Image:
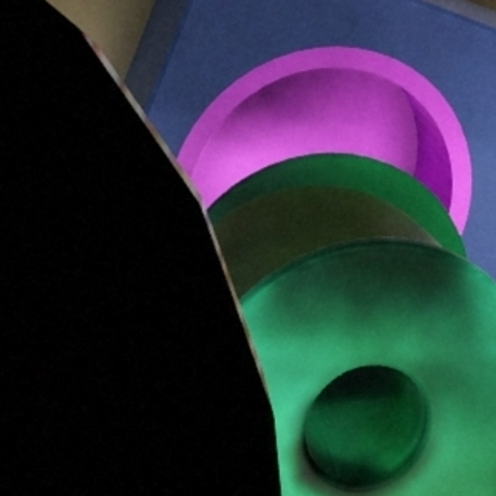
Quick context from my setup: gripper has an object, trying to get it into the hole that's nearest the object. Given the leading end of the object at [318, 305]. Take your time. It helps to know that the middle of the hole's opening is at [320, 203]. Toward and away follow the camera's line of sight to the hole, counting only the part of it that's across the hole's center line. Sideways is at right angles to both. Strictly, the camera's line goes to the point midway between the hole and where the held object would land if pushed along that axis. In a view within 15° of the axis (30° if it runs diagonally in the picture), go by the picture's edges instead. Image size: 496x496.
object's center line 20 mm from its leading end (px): [345, 365]
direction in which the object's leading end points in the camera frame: [-0.16, -0.27, 0.95]
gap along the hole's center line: 36.3 mm
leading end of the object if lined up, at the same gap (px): [372, 290]
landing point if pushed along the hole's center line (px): [273, 216]
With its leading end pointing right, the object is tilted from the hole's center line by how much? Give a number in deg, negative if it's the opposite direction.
1
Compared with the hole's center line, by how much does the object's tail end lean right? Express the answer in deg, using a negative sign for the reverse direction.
-1
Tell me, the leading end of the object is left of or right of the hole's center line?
left
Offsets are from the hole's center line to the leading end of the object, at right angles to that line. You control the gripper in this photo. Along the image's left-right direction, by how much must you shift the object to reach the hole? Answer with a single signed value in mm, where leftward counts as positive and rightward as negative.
-8.5 mm
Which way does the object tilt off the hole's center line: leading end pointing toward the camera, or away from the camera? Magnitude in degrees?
2° away
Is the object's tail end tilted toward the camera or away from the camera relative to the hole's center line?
toward
